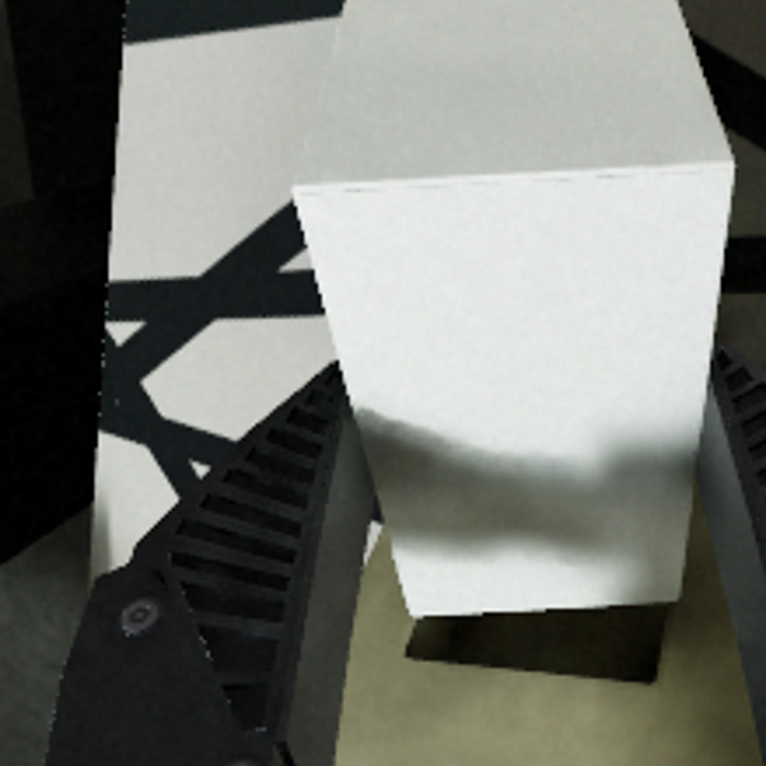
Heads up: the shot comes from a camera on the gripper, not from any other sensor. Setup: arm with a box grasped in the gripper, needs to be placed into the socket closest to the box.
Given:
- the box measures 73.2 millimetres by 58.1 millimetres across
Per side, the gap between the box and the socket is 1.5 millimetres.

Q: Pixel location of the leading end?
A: (538, 473)
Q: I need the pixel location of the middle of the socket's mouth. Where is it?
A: (560, 531)
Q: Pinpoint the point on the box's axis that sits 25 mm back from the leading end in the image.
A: (534, 405)
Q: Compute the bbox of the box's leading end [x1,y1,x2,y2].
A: [409, 358, 680, 619]
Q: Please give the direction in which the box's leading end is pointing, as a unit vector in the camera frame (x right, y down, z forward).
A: [0.04, 0.73, 0.68]
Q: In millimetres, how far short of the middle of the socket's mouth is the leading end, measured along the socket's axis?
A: 19.8 mm
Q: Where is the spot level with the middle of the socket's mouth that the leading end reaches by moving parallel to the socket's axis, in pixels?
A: (558, 523)
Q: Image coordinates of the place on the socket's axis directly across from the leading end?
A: (540, 480)
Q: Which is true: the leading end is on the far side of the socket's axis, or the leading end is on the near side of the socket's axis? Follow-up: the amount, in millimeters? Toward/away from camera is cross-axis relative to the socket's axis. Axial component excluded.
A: 2.5 mm to the far side
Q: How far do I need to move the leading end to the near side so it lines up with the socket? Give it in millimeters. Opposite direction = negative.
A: 2.5
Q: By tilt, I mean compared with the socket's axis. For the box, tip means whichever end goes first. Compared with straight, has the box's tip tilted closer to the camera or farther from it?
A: Farther from the camera.
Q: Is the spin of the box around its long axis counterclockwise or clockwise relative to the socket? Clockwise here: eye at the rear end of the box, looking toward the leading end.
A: counterclockwise
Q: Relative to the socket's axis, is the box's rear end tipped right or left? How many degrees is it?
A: 10° right
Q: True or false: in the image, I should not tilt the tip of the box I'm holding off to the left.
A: True
